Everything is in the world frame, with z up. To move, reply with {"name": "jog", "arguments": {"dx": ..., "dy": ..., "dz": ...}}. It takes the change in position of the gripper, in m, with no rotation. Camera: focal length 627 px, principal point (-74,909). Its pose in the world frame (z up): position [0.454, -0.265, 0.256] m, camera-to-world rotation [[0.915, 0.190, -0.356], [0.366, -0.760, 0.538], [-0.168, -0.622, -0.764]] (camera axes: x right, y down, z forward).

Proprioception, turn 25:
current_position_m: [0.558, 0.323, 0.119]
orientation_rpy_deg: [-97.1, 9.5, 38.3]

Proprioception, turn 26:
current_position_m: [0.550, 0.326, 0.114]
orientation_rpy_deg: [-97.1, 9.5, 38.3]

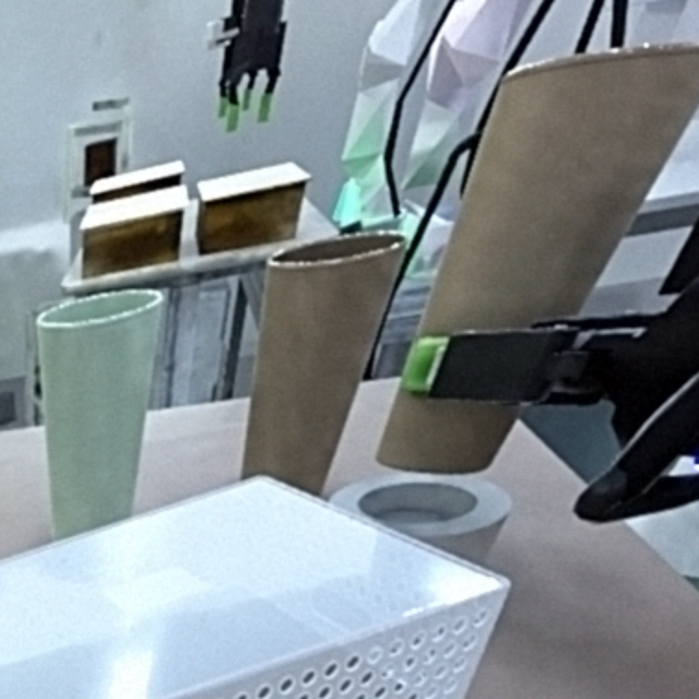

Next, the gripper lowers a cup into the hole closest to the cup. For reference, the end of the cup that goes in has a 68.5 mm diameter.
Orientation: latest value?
[-97.1, 9.5, 38.3]
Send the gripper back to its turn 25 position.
{"name": "jog", "arguments": {"dx": 0.008, "dy": -0.003, "dz": 0.005}}
